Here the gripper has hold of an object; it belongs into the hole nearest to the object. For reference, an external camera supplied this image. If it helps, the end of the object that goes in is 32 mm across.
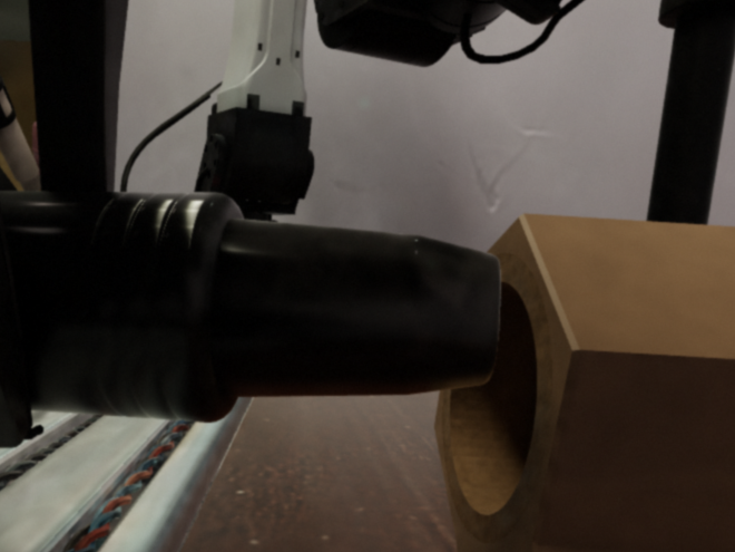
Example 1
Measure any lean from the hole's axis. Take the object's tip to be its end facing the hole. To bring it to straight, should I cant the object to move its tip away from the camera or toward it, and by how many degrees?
Tip away from the camera, 13°
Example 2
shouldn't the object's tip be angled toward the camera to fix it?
no
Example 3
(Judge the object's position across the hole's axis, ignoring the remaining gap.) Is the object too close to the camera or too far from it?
Too close
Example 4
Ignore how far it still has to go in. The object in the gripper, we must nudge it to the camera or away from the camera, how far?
Away from the camera, 12.5 mm.
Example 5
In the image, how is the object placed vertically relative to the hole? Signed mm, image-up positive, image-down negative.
+10.7 mm
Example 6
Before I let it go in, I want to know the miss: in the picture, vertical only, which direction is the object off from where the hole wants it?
Up
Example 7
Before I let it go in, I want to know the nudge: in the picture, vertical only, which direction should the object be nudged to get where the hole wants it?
Down
